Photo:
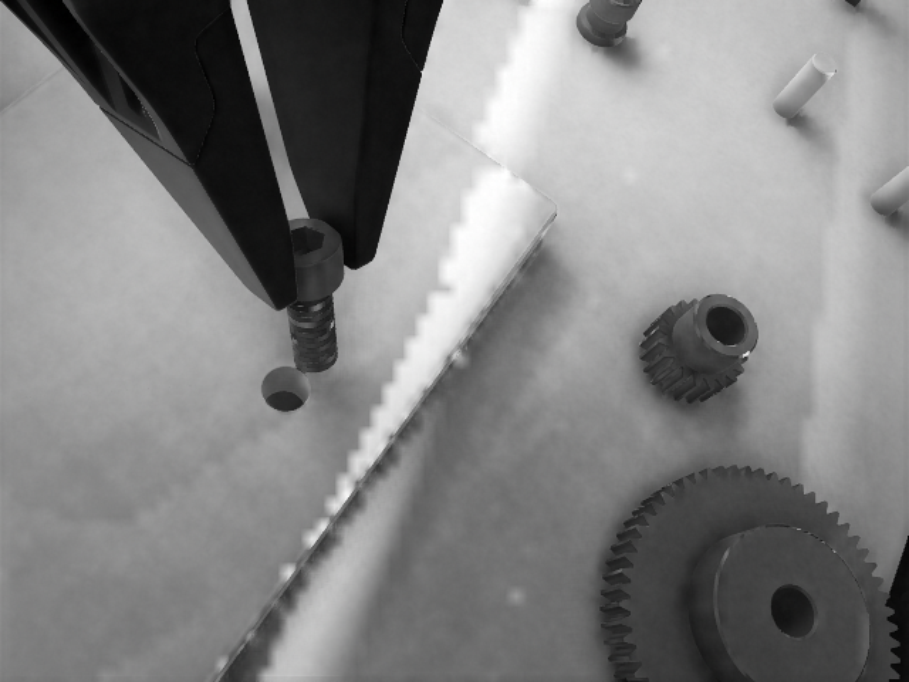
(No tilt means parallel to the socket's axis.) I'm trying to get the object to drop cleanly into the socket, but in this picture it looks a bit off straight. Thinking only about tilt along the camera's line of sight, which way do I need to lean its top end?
Toward the camera

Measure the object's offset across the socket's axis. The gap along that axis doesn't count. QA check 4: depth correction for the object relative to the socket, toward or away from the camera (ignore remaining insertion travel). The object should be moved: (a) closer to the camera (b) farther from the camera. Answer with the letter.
a

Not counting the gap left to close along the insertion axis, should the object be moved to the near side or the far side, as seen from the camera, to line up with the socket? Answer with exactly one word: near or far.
near

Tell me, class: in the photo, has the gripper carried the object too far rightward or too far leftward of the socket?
It has carried it too far rightward.

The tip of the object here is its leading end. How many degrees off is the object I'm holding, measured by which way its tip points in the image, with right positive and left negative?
11.2°
